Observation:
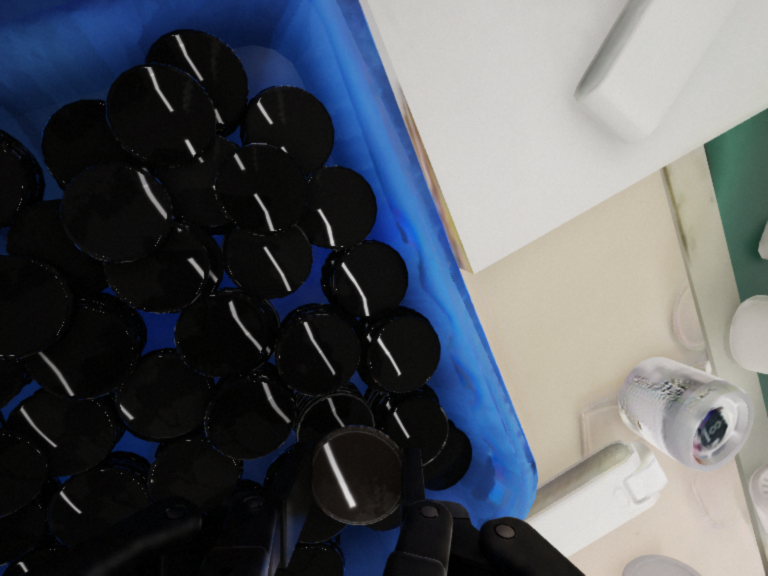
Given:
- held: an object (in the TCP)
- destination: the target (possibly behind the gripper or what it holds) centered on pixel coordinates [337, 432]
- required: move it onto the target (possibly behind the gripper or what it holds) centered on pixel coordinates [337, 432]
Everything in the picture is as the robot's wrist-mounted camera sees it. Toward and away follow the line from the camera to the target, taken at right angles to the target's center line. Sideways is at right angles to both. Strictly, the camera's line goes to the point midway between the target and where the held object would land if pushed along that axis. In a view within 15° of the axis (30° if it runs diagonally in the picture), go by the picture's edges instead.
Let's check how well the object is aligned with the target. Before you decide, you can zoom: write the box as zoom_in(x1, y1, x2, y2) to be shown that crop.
zoom_in(270, 340, 470, 540)
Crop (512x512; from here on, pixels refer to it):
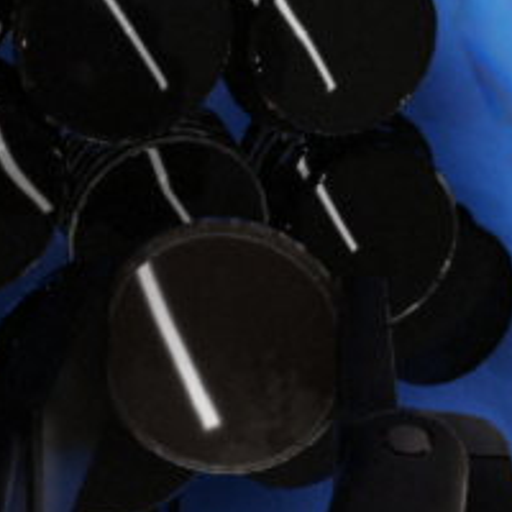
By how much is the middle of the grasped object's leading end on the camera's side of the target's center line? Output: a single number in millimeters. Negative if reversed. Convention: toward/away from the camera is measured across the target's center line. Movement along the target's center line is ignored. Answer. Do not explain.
2
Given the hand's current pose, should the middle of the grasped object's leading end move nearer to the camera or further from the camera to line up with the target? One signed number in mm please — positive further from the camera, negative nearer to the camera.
2
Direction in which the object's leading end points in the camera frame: [0.06, -0.05, 1.00]
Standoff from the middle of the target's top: 35 mm
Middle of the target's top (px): (173, 237)
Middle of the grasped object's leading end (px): (224, 339)
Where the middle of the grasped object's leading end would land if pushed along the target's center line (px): (172, 228)
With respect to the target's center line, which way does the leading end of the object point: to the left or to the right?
Right
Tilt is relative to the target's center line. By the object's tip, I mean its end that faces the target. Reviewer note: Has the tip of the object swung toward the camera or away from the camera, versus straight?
The tip has swung 14° away from the camera.
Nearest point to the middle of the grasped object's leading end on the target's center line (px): (225, 350)
